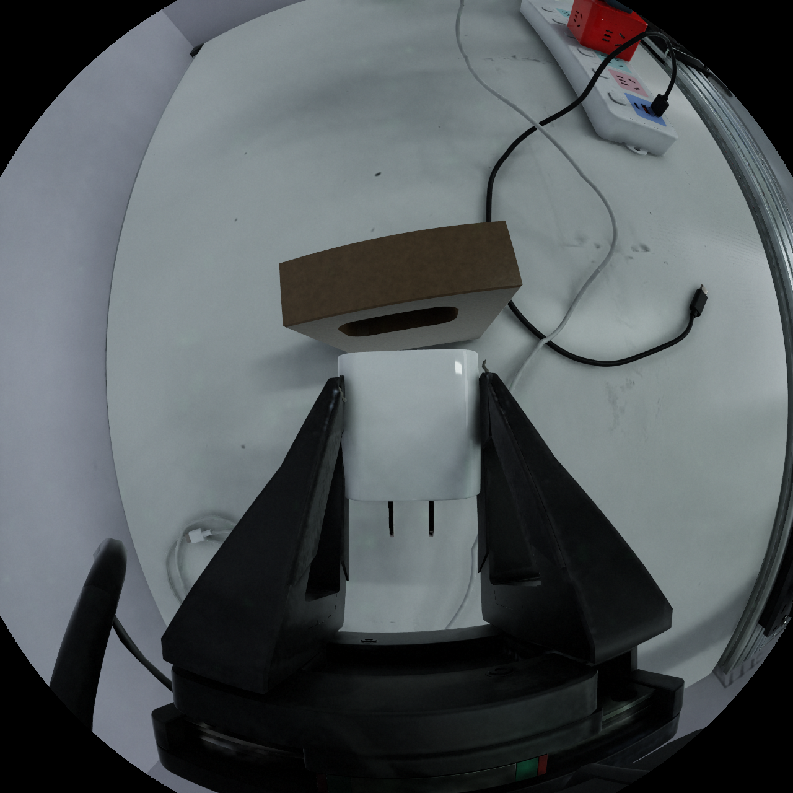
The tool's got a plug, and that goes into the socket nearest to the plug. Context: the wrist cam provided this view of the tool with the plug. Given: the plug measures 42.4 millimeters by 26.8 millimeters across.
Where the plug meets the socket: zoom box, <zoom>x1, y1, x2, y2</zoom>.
<zoom>190, 130, 630, 570</zoom>
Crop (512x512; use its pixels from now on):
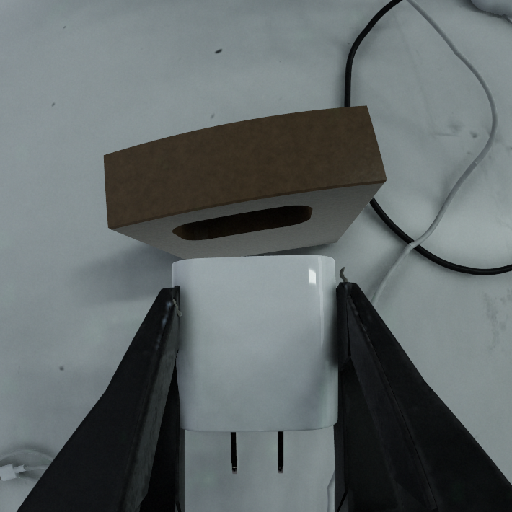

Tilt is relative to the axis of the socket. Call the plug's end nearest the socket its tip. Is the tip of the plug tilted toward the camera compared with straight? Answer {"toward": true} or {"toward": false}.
{"toward": false}

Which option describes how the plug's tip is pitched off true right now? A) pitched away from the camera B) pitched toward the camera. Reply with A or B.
A

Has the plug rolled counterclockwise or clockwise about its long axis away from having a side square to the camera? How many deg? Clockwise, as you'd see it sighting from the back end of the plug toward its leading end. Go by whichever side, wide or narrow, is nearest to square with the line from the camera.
1° counterclockwise

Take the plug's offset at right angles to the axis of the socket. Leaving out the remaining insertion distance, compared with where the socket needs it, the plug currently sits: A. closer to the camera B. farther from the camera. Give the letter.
A

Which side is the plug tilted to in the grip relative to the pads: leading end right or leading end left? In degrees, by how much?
0°

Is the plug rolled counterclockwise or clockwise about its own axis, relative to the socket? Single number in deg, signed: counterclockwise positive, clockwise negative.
-4

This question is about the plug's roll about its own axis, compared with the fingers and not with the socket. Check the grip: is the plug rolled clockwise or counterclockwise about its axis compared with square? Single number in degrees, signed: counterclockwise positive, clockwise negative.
4
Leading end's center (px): (253, 265)
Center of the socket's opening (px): (243, 224)
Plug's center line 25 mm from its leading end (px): (255, 357)
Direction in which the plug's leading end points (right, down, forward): [-0.02, -1.00, 0.04]

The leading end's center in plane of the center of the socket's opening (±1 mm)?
No
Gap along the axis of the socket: 14.9 mm
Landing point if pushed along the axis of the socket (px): (245, 212)
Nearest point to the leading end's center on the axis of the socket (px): (250, 270)
